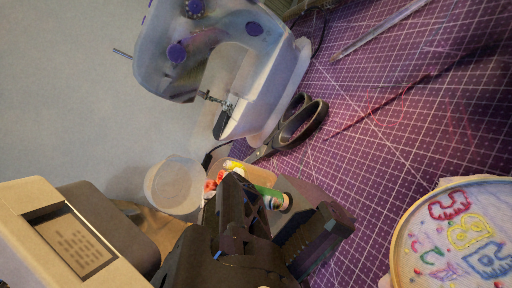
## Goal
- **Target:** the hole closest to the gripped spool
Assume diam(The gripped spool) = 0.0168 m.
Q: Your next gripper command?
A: Move the gripped spool 2 mm closer to the camera. Then push it straight in.

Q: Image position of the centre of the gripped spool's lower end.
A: (283, 202)

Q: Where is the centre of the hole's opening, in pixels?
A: (285, 202)

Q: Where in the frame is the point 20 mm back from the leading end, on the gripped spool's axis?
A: (264, 197)

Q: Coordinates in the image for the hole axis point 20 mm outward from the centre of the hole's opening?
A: (266, 198)

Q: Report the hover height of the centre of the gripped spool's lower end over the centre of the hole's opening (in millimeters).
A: 0 mm

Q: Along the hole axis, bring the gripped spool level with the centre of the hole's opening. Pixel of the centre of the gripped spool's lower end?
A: (283, 202)

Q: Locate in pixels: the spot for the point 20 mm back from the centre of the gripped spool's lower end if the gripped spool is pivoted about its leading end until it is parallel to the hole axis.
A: (264, 197)

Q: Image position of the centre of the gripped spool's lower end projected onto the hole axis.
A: (284, 202)

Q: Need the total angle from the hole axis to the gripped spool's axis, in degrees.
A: 1 degree
